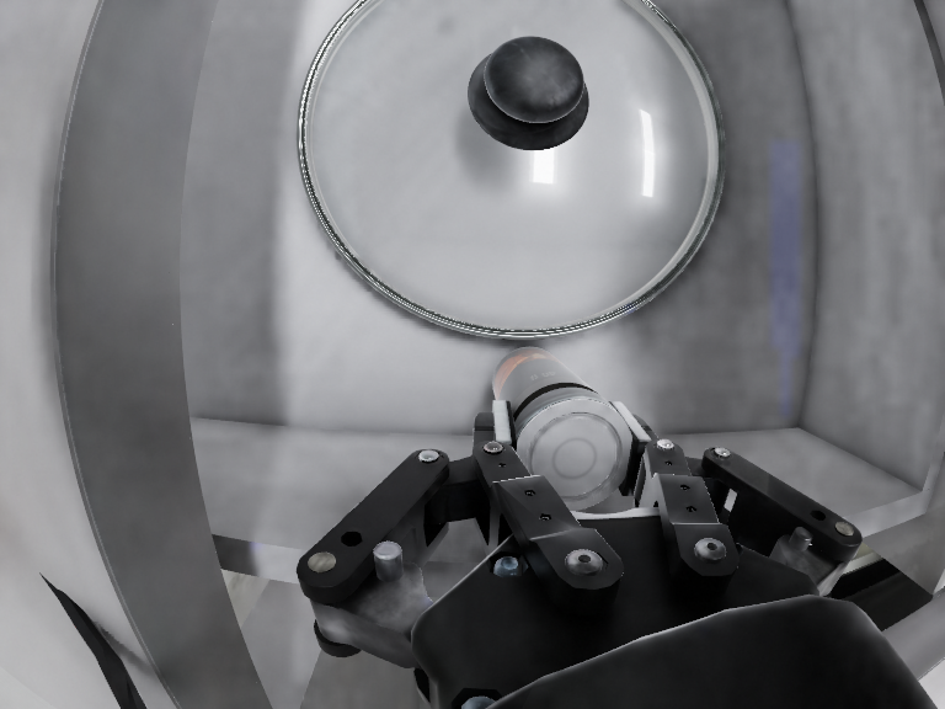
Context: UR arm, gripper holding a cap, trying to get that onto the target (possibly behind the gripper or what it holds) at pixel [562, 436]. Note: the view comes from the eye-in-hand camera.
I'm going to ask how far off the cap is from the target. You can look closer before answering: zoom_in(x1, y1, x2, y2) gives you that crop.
zoom_in(450, 340, 650, 540)
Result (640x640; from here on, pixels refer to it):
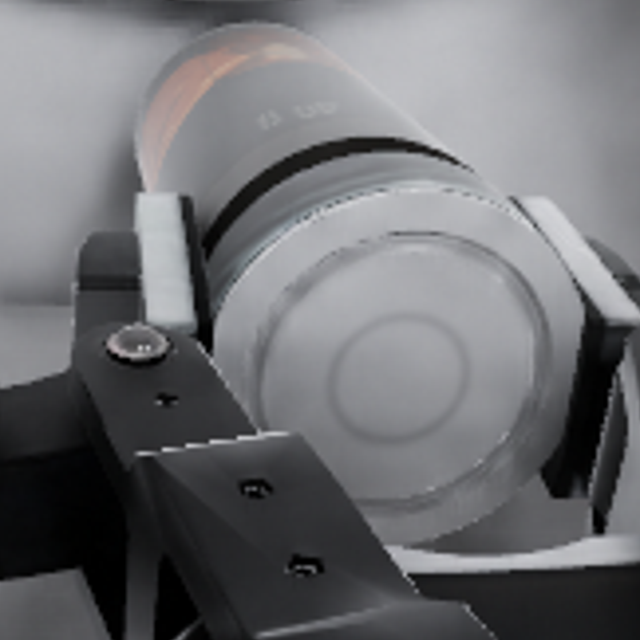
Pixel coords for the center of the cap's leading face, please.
[373, 329]
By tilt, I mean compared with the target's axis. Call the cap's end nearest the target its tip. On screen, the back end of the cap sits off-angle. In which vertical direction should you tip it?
Up
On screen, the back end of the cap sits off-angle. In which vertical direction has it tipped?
Down
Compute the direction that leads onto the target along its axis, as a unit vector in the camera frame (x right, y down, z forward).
[-0.02, -0.17, 0.99]
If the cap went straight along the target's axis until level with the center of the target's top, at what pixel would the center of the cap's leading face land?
[358, 305]
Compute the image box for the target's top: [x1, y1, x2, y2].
[186, 135, 527, 466]
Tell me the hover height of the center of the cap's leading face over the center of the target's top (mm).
7 mm
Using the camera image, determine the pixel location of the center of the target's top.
[360, 307]
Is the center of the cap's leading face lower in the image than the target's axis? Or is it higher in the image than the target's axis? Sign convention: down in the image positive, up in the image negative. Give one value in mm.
0
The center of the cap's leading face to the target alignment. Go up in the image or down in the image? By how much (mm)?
0 mm
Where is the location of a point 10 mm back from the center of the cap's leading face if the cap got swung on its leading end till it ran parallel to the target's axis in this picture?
[394, 364]
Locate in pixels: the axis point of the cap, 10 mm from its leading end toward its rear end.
[393, 368]
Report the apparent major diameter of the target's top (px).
353 px
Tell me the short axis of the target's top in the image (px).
317 px
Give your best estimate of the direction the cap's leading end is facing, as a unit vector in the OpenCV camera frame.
[-0.01, -0.22, 0.98]
